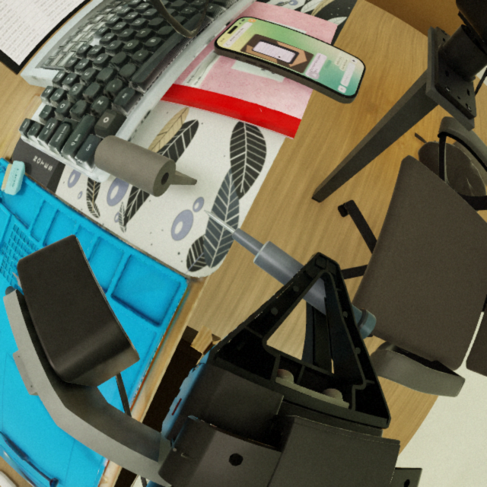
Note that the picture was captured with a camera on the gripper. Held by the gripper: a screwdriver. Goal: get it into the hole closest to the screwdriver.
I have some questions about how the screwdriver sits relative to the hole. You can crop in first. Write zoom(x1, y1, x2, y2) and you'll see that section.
zoom(90, 150, 240, 300)
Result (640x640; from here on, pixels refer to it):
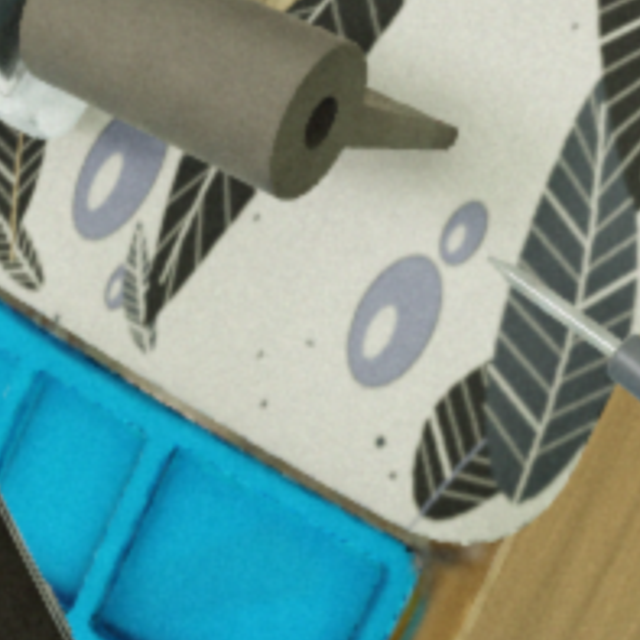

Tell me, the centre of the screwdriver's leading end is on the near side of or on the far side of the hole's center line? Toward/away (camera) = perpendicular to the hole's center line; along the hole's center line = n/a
Near side

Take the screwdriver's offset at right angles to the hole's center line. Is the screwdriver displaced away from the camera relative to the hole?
No
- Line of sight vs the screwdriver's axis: 70°

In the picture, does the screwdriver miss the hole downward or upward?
It misses downward in the picture.
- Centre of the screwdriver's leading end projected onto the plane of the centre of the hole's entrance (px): (288, 159)
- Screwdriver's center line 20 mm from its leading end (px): (618, 351)
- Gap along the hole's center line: 3.02 cm
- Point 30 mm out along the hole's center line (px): (516, 215)
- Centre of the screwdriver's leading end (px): (488, 257)
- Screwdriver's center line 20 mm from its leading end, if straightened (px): (634, 329)

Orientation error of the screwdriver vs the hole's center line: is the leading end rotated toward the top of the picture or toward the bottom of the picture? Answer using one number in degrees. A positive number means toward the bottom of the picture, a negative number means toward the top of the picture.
-9

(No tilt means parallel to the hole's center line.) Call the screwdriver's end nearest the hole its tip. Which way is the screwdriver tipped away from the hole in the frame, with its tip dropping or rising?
rising
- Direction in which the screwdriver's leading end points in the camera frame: [-0.80, -0.58, 0.13]
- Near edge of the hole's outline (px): (310, 117)
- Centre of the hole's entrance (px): (320, 122)
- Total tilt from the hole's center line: 11°
